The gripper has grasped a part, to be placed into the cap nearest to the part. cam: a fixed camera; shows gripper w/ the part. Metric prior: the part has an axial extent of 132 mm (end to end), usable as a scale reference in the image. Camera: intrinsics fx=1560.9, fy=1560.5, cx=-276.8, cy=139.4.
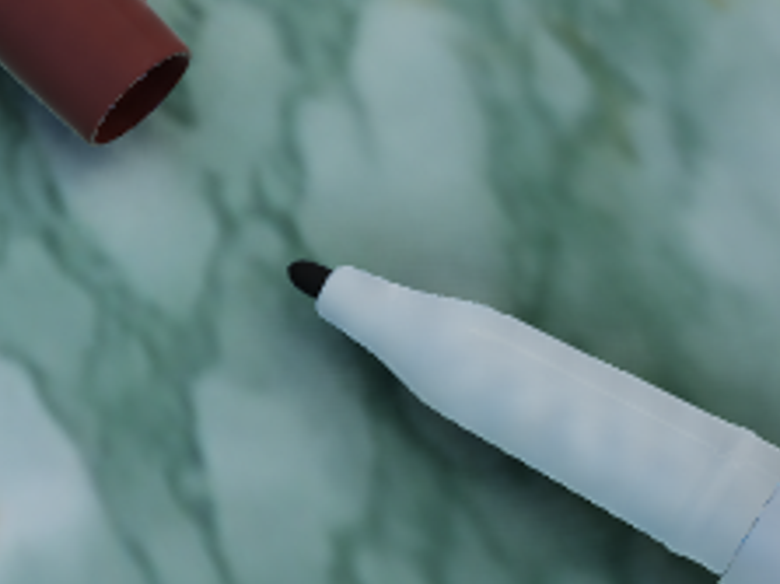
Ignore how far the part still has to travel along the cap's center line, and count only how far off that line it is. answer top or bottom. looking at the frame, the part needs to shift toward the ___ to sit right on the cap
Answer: top
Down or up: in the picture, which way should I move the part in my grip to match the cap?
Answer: up
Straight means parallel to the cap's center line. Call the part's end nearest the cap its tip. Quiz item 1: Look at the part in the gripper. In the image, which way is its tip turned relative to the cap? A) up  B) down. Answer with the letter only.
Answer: B
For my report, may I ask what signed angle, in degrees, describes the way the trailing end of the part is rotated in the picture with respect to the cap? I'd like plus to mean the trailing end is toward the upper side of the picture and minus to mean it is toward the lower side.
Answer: +16.7°
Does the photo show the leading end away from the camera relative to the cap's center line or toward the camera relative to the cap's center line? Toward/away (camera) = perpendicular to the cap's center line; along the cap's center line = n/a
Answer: away
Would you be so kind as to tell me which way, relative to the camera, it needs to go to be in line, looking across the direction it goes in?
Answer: Toward the camera
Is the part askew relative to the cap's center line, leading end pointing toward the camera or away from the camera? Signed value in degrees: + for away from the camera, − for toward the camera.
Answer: 9.0
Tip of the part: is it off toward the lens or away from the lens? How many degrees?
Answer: Away from the lens, 9.0°
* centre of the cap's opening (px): (141, 99)
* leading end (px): (288, 266)
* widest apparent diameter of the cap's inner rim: 123 px
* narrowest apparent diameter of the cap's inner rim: 31 px
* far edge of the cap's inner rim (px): (152, 110)
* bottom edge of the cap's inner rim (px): (96, 141)
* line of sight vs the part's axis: 74.4°
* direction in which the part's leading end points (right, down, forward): [-0.69, -0.43, 0.57]
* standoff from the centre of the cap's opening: 1.6 cm
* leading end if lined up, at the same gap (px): (297, 252)
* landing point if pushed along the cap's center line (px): (136, 116)
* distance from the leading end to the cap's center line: 0.3 cm
